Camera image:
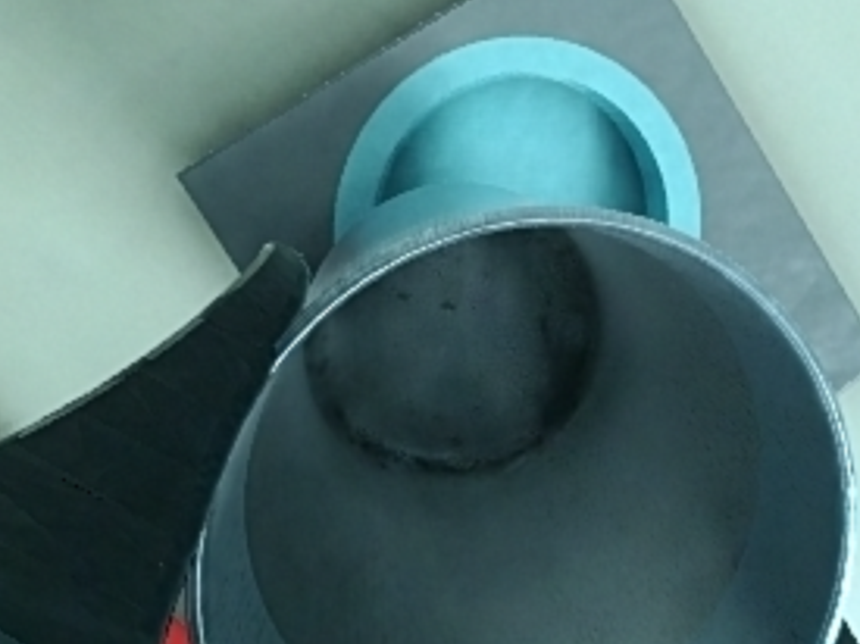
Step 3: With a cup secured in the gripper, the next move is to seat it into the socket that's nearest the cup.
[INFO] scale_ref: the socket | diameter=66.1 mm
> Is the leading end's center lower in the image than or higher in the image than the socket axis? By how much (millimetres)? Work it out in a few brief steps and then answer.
Leading end at x=454, y=328, socket at x=525, y=224
Gap along the axis ≈ 10.3 mm
Pushed straight in, it lands at x=446, y=315
Its miss has a component of 87.4 px toward the bottom of the picture
Scale that way ≈ 4.7 px/mm
Offset = 87.4 / 4.7 = 18.6 mm
=> Lower, 18.6 mm

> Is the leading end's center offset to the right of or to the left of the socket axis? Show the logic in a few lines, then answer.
Leading end at x=454, y=328, socket at x=525, y=224
Gap along the axis ≈ 10.3 mm
Pushed straight in, it lands at x=446, y=315
Its miss has a component of 78.9 px to the left
Scale that way ≈ 4.59 px/mm
Offset = 78.9 / 4.59 = 17.2 mm
=> Left

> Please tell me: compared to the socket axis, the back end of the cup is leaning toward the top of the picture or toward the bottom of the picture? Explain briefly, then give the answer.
Leading end at x=454, y=328
50 mm back along its center line: x=500, y=439
If it were straight, that would be at x=508, y=421
The difference has a component of 17.2 px toward the bottom of the picture
At about 7.03 px/mm, that's 17.2 / 7.03 = 2.4 mm
Its back end leans asin(2.4 / 50) = 3° that way, so its leading end points toward the top of the picture
=> Down
